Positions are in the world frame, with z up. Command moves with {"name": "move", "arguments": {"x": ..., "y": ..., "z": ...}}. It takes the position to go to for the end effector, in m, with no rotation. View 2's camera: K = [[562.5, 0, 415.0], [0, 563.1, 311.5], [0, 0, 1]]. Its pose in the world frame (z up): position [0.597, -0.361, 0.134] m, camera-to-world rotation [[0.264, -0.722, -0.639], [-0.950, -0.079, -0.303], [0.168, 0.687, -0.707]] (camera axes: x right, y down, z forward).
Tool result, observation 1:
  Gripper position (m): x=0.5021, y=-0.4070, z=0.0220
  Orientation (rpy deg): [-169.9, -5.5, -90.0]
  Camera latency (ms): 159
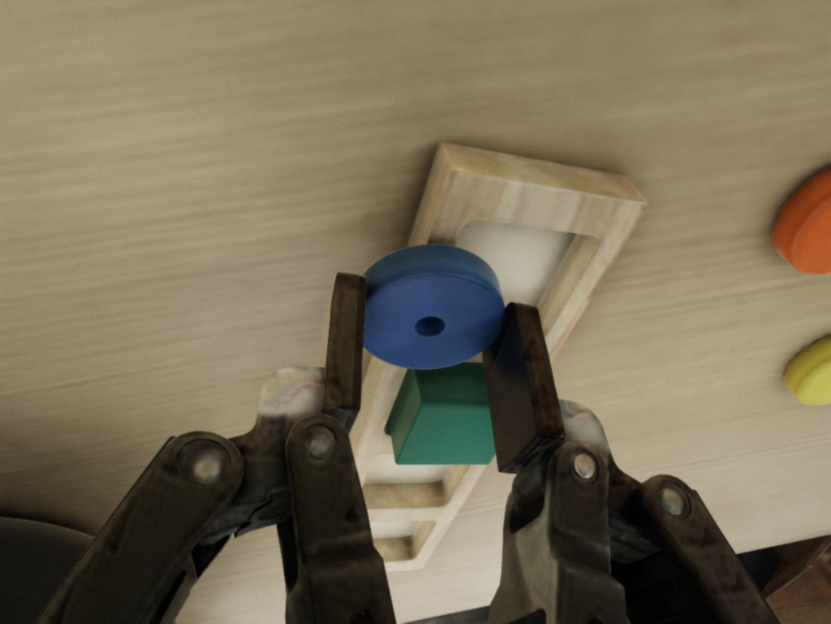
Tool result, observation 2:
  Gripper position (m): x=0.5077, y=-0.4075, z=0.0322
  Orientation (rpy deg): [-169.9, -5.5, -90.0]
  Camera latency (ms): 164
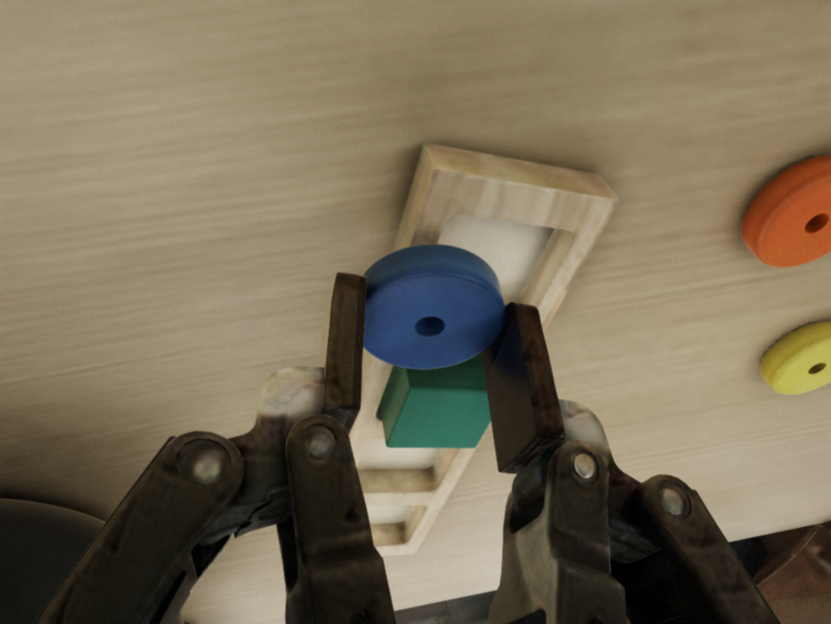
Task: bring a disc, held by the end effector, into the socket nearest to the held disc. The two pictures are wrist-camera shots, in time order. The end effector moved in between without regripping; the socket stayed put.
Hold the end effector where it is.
{"name": "move", "arguments": {"x": 0.5077, "y": -0.4075, "z": 0.0322}}
